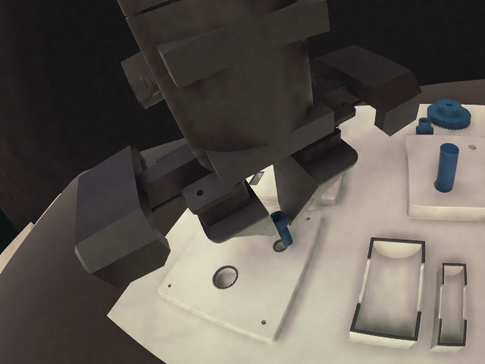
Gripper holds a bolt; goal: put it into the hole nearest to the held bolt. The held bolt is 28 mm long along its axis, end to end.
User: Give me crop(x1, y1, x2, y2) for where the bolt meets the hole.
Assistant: crop(230, 170, 330, 270)
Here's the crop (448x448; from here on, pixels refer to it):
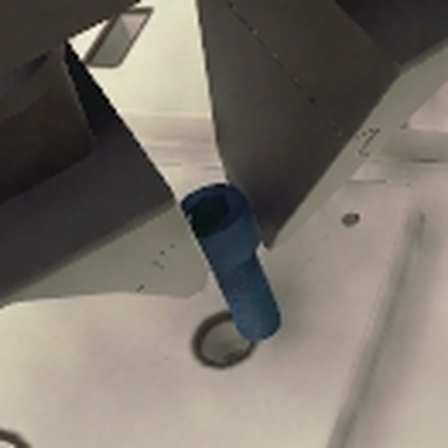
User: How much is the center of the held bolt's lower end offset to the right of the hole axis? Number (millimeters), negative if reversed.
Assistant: 6.4
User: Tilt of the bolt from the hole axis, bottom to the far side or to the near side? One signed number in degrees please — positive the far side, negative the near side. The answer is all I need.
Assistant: -5
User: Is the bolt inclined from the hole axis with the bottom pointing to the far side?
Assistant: No
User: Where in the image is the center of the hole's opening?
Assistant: (225, 339)
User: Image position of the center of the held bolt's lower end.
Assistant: (259, 324)
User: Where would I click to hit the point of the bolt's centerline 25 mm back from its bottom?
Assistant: (215, 222)
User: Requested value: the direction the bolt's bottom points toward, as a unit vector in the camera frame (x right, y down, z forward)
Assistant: [0.39, 0.79, 0.47]
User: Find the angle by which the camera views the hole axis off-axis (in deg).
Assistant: 40°
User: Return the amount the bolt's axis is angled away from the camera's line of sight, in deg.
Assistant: 45°
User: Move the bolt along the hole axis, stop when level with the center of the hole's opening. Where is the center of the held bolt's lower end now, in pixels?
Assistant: (261, 328)
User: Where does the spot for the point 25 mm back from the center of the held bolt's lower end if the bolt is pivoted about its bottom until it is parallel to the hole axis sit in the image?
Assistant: (224, 228)
